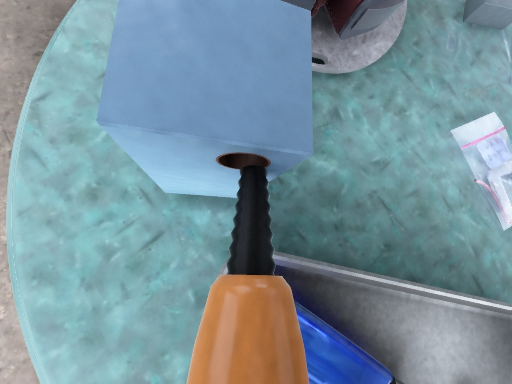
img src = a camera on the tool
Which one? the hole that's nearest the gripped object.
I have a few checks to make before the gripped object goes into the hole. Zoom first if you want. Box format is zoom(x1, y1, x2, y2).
zoom(140, 80, 380, 320)
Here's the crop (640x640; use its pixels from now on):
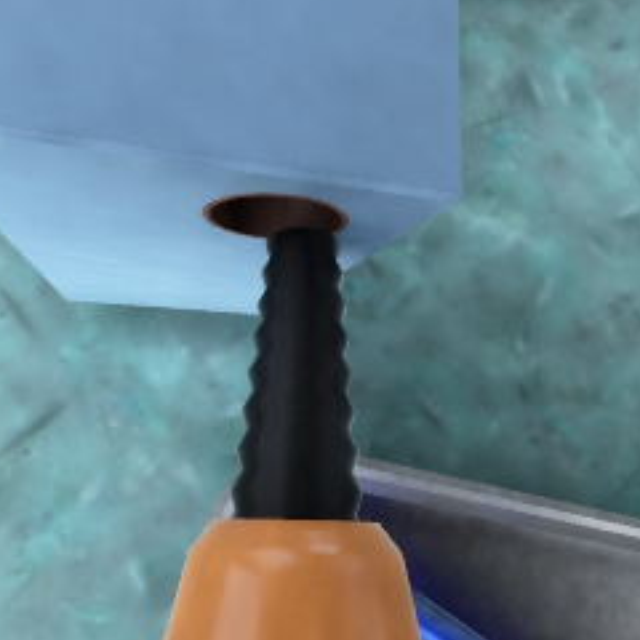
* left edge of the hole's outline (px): [209, 216]
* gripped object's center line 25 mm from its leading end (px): [294, 543]
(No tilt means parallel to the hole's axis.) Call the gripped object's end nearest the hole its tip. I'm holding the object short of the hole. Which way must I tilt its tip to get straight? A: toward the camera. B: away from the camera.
A
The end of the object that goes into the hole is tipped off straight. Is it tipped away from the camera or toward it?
away
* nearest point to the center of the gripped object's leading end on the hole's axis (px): [275, 232]
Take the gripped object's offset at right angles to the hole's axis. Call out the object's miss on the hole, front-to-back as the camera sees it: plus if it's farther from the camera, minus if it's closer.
+2.5 mm
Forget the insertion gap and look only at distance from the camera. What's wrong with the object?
Too far from the camera.
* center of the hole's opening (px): [276, 219]
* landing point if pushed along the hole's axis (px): [304, 229]
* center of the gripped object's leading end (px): [303, 241]
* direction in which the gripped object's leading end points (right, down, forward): [0.02, -0.92, 0.39]
